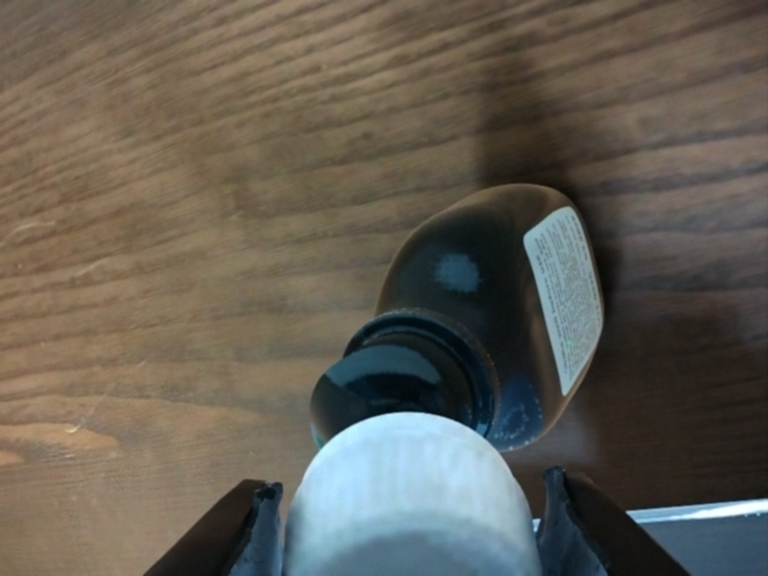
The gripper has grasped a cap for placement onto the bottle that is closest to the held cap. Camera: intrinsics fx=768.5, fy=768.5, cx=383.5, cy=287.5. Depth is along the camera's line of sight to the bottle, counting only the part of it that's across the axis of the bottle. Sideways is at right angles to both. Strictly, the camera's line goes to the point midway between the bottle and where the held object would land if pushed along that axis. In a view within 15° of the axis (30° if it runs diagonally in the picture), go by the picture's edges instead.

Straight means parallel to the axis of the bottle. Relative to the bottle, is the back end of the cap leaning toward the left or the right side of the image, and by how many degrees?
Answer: Toward the right side, 22.4 degrees
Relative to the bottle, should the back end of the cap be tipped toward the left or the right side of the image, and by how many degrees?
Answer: Toward the left side, 22.4 degrees
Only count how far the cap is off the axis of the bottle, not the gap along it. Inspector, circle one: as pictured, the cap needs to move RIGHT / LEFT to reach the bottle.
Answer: Left
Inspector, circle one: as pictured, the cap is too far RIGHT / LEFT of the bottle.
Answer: Right
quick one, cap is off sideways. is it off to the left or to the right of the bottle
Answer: to the right
